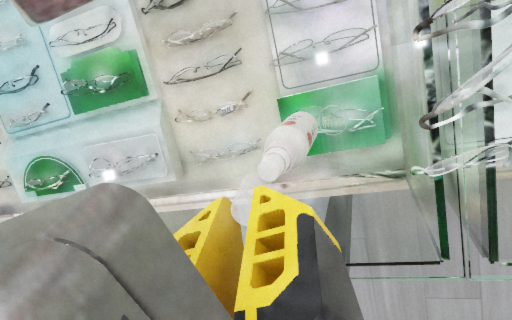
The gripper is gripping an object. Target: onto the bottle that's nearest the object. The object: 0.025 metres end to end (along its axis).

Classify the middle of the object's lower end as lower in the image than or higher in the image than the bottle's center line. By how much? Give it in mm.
Lower, 5.9 mm
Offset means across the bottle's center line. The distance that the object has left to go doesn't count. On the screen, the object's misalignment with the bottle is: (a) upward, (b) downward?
(b) downward
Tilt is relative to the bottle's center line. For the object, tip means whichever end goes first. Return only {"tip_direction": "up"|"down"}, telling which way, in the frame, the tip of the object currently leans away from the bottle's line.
{"tip_direction": "up"}
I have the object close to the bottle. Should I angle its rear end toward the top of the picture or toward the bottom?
Top
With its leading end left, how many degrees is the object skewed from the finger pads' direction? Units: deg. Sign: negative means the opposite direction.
0
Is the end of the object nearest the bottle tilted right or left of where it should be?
left
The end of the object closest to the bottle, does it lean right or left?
It leans left.
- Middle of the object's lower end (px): (256, 186)
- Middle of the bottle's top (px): (268, 171)
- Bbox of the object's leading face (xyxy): [241, 172, 272, 199]
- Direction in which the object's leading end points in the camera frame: [0.18, -0.42, 0.89]
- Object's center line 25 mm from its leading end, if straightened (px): (240, 206)
